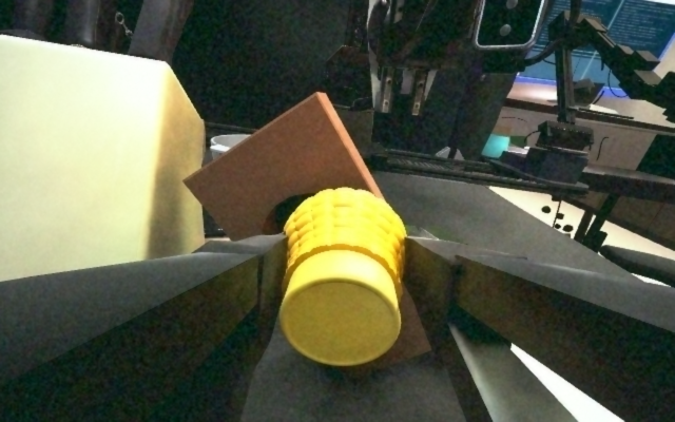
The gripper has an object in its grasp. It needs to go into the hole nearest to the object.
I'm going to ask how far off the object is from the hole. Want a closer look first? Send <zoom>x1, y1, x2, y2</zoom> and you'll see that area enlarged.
<zoom>210, 80, 500, 370</zoom>
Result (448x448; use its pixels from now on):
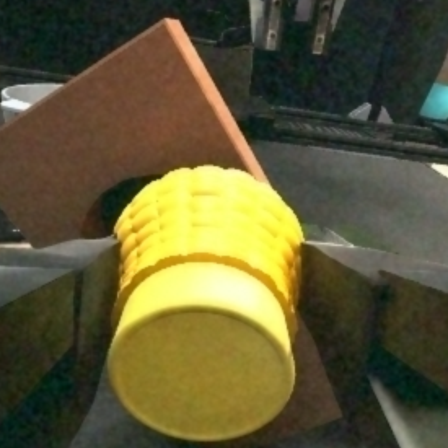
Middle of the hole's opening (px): [159, 250]
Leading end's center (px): [208, 247]
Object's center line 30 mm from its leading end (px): [202, 347]
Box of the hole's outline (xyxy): [80, 174, 239, 315]
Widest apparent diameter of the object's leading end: 177 px
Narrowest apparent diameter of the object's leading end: 152 px
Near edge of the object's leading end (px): [223, 164]
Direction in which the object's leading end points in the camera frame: [0.06, -0.40, 0.91]
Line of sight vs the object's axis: 30°
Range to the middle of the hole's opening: 10.8 cm
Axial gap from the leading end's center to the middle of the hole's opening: 14 mm
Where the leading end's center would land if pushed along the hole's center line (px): [209, 220]
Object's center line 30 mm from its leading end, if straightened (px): [205, 344]
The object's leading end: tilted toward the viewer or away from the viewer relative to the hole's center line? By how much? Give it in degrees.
Toward, 1°
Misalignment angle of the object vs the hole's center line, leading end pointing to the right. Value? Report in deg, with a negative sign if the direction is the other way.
1
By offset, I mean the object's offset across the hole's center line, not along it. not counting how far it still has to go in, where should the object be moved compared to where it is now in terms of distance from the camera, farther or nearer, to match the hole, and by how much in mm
farther, 11 mm
